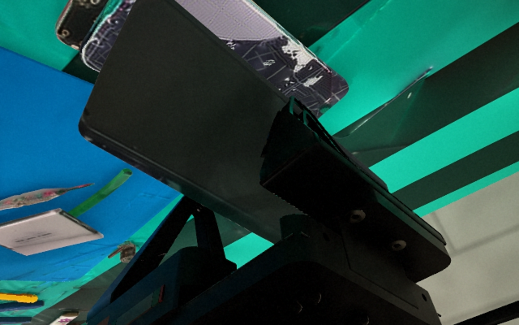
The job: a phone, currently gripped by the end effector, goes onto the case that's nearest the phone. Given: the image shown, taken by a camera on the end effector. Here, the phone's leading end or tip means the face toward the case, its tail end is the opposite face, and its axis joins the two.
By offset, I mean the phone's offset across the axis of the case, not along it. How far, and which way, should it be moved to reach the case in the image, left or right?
6.4 mm right
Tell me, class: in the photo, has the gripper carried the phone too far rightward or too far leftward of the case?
It has carried it too far leftward.
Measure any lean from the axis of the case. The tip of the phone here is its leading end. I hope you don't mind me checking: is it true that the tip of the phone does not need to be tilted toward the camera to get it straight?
No
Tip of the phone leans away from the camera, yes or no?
Yes
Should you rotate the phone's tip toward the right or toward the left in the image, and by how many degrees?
Toward the left, 11°
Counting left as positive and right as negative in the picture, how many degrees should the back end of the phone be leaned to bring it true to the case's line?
-11°
